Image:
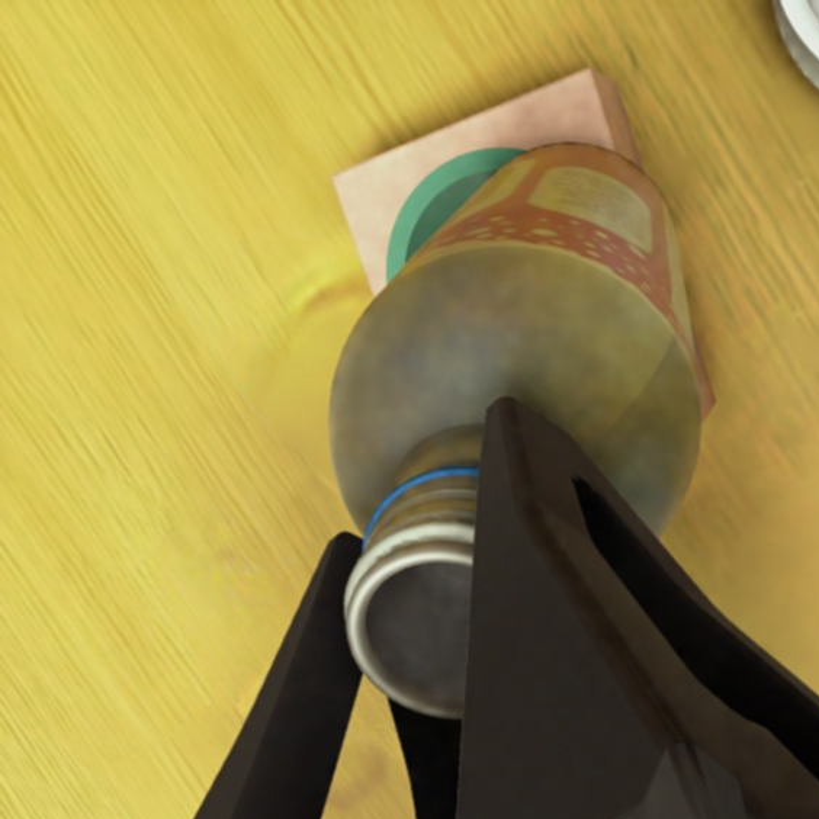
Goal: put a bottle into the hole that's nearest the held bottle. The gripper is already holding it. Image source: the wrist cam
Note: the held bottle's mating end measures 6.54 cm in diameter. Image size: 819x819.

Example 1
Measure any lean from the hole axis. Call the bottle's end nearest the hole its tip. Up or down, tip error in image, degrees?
Up 13°
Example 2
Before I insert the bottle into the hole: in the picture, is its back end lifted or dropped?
Dropped
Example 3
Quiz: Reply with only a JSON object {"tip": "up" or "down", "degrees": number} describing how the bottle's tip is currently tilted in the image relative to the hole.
{"tip": "up", "degrees": 13}
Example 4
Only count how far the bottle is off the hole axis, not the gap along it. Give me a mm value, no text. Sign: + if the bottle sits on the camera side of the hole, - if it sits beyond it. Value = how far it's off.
28.0
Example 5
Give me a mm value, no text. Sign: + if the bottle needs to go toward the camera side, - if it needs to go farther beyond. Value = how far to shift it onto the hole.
-28.0
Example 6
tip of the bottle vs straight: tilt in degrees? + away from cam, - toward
+9°
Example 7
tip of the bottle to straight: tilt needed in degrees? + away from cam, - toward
-9°
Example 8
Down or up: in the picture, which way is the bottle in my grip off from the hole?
up
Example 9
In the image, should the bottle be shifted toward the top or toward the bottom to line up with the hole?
Toward the bottom
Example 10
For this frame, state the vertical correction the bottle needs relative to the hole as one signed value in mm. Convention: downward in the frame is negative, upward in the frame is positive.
-4.1 mm
